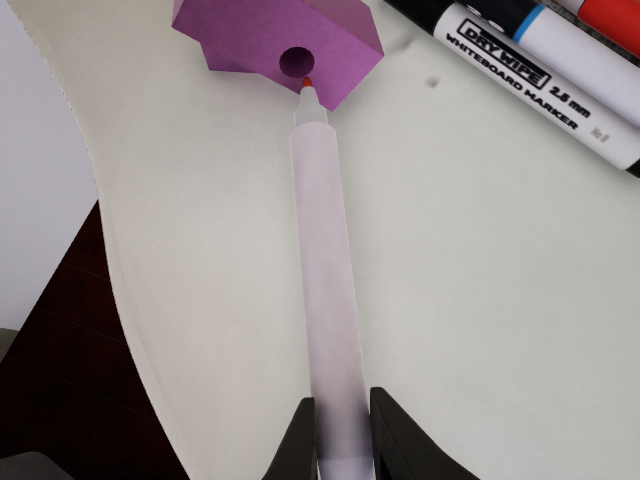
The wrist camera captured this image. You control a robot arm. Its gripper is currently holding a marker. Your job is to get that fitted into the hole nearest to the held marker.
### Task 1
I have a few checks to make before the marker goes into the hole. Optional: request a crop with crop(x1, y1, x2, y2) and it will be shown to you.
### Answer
crop(190, 20, 380, 210)
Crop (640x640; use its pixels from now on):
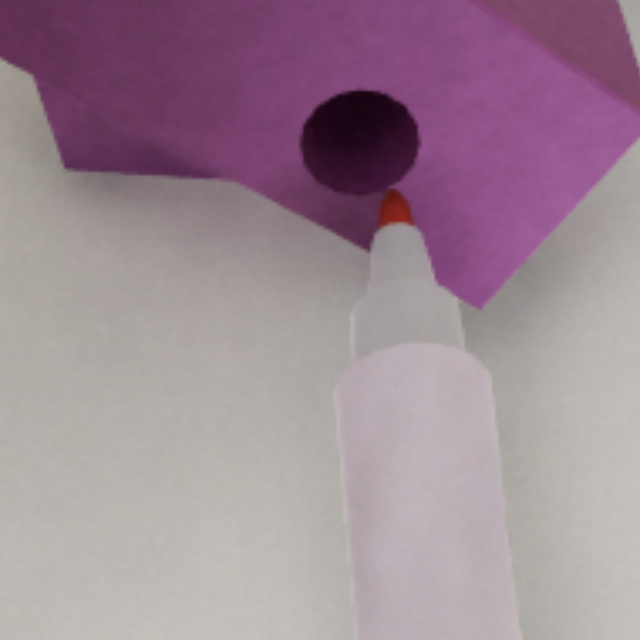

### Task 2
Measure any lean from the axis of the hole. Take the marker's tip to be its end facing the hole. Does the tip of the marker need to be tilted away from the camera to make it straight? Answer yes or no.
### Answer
yes

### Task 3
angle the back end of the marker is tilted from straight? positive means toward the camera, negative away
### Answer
-11°

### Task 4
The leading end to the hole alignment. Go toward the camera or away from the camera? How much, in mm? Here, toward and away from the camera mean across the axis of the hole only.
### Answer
toward, 4 mm

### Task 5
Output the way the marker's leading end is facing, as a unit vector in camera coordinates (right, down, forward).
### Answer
[-0.09, -0.93, 0.34]

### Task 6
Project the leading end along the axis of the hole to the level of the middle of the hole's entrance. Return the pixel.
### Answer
[390, 175]

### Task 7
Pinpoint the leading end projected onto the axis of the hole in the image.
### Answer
[362, 161]

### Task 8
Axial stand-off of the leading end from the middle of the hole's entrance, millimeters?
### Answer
3 mm

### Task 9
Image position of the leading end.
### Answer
[392, 191]

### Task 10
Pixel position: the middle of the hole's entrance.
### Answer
[360, 144]

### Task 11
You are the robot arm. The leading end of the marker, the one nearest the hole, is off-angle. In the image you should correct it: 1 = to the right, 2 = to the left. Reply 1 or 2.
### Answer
2

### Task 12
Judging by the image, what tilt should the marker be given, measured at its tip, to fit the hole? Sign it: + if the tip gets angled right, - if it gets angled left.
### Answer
-2°
